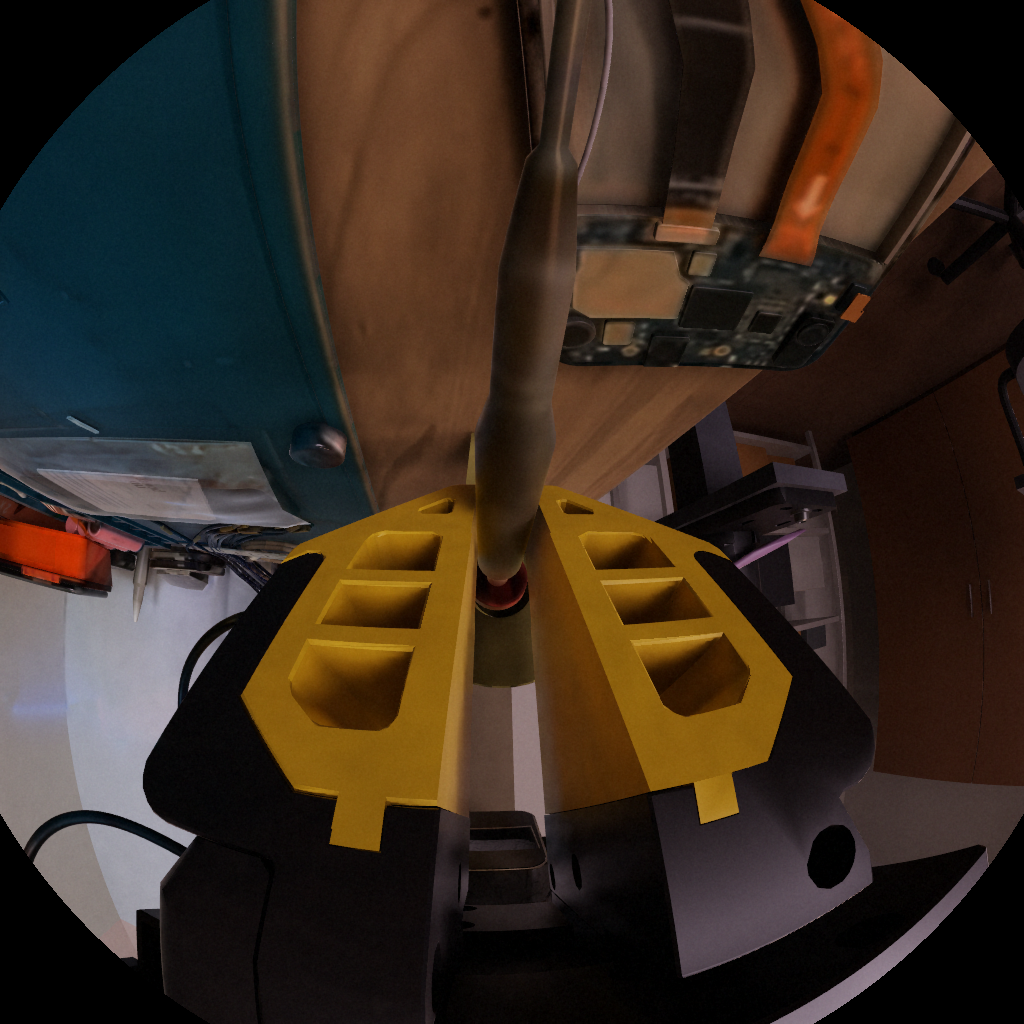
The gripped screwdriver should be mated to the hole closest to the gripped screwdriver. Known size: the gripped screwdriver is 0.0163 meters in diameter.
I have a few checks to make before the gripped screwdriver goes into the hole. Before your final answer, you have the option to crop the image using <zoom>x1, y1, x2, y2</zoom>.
<zoom>370, 490, 550, 670</zoom>
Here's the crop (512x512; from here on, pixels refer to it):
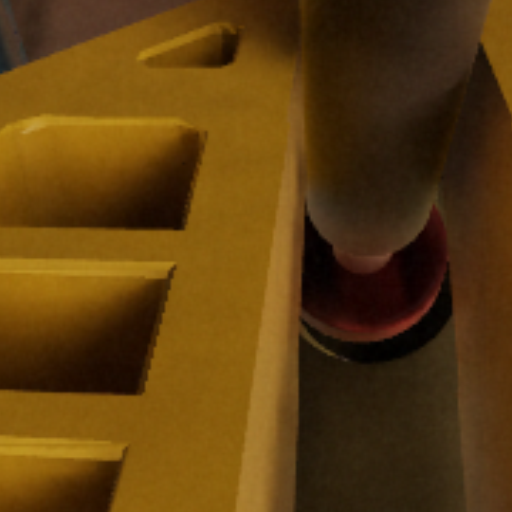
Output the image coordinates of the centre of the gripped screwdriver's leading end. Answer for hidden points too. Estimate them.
(360, 263)
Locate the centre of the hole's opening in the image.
(368, 268)
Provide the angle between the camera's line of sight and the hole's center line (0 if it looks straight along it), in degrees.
6.2
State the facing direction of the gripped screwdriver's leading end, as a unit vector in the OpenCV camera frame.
[-0.07, 0.43, 0.90]
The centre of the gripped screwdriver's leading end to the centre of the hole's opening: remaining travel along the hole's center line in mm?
Unclear from nearly end-on: about 5 to 18 mm. A look from the side would settle it.
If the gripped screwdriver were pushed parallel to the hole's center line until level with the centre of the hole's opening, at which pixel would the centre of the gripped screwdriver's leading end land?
(365, 270)
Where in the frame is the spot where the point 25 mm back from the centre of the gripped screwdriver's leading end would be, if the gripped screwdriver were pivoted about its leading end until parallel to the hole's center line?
(340, 232)
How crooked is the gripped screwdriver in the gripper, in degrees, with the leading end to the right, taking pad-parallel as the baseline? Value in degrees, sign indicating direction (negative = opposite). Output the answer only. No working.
0.0
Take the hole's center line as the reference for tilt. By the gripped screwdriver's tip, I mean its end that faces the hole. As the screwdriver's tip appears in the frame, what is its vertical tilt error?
Tip tilted down
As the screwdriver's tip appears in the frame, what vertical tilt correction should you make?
Tip tilted up
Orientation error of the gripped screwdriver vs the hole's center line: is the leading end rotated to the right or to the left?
left
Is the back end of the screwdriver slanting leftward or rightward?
It slants rightward.
